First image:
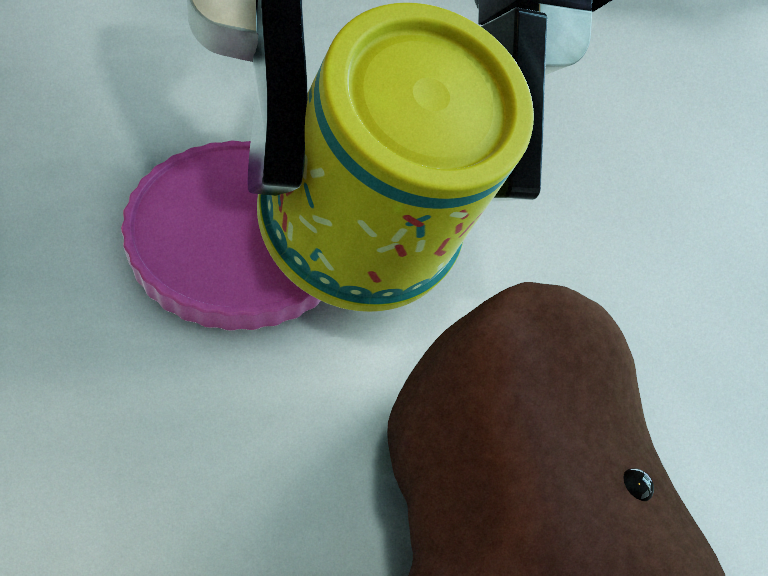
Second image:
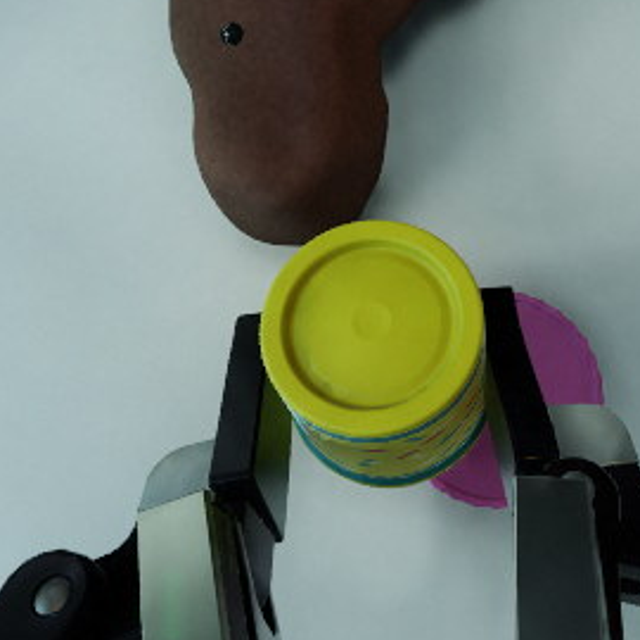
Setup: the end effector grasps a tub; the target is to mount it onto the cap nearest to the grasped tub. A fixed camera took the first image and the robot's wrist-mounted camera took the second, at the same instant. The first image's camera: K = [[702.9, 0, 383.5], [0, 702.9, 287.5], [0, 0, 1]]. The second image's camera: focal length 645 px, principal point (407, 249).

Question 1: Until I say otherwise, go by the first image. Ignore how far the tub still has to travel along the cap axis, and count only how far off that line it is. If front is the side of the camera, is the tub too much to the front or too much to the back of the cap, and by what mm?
Too much to the front, 2 mm.
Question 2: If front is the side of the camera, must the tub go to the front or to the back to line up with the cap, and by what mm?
To the back, 2 mm.
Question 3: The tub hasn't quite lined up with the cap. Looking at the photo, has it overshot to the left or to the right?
It has overshot to the right.
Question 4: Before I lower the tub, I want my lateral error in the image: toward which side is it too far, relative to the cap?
The right.
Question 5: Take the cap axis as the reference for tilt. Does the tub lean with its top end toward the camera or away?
toward
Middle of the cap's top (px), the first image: (241, 222)
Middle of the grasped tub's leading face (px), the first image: (361, 214)
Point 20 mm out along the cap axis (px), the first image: (241, 161)
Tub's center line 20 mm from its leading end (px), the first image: (387, 171)
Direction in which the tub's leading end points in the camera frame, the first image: [-0.28, 0.34, 0.90]
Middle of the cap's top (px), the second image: (498, 396)
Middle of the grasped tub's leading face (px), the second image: (392, 380)
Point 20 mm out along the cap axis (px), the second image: (517, 400)
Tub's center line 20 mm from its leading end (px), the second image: (384, 359)
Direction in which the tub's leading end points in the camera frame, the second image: [0.05, 0.40, 0.91]
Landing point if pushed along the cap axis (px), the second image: (390, 379)
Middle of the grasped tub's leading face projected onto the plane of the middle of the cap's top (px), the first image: (356, 241)
